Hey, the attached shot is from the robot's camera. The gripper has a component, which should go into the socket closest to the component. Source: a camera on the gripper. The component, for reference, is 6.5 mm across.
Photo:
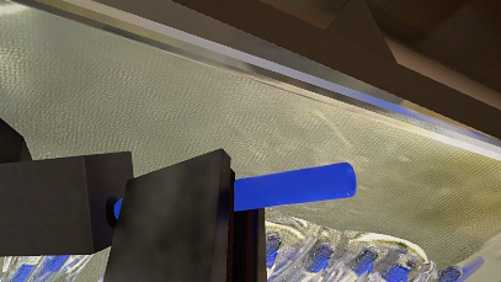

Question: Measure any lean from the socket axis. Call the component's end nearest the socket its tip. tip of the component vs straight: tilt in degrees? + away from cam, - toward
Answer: +16°

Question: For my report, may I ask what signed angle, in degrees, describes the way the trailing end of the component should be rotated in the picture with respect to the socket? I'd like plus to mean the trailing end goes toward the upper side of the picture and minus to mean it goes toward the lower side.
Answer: -3°

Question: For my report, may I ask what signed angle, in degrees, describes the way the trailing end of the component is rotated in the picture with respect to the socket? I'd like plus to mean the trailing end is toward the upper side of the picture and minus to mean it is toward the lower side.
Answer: +3°

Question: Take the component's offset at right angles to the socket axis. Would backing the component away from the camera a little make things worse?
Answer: No

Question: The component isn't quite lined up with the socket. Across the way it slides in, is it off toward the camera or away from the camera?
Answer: toward

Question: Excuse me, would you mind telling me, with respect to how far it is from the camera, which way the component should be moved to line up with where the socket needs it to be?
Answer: Farther from the camera
